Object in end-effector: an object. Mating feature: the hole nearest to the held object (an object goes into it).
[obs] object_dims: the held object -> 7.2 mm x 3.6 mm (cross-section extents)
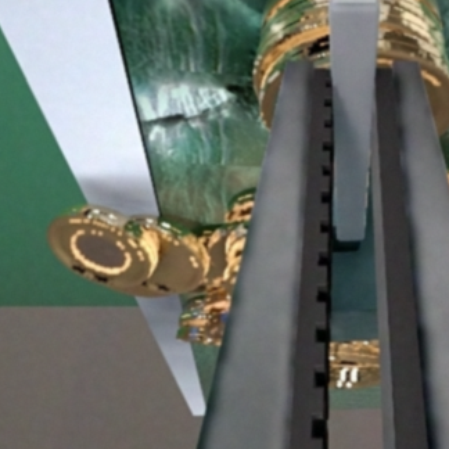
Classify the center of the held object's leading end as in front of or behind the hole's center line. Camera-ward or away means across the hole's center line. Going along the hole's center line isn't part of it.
In front

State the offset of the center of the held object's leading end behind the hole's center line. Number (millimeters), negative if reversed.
-2

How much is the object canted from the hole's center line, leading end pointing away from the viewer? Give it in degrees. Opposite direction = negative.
-2

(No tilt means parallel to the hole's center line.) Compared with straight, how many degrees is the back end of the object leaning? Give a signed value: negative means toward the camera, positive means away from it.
+2°

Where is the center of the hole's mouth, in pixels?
(340, 238)

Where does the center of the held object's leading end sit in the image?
(350, 235)

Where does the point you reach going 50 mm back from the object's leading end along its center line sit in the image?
(352, 130)

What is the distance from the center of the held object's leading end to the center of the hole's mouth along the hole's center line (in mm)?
8 mm

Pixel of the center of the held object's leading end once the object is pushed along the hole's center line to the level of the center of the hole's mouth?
(350, 245)
